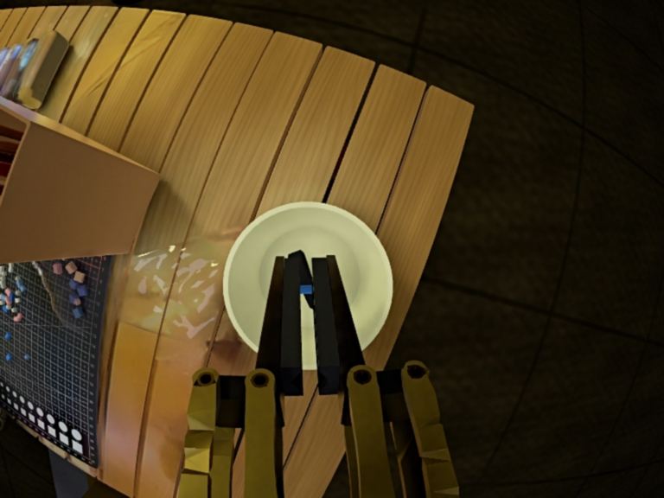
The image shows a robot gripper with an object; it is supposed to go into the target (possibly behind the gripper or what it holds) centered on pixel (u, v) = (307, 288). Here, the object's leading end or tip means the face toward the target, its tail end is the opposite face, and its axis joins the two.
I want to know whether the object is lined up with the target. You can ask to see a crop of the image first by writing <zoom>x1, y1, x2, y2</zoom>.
<zoom>140, 150, 460, 470</zoom>
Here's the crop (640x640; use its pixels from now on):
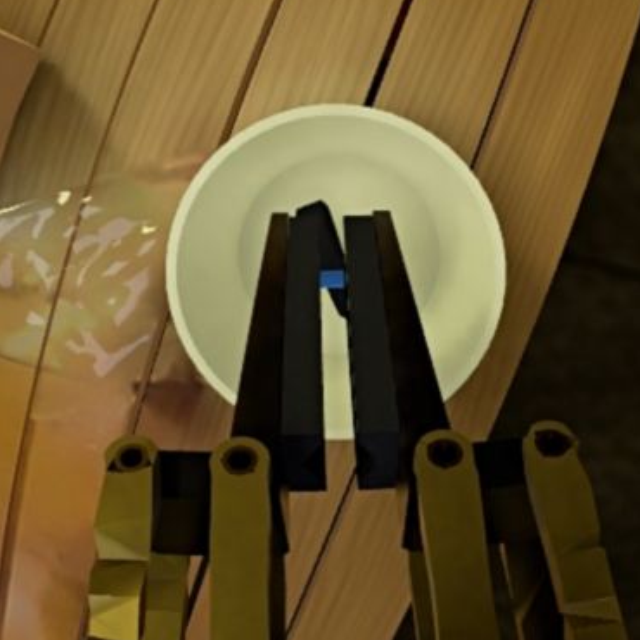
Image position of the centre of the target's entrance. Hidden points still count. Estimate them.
(334, 277)
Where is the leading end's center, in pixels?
(332, 278)
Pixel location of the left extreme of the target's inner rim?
(176, 276)
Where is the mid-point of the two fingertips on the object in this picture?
(331, 251)
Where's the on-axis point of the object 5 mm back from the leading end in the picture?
(332, 280)
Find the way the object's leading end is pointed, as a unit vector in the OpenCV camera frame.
[-0.09, -0.03, 1.00]
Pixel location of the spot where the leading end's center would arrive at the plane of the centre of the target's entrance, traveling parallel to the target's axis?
(332, 276)
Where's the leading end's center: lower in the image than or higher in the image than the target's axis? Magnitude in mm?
0 mm
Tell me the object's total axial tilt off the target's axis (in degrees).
2.3
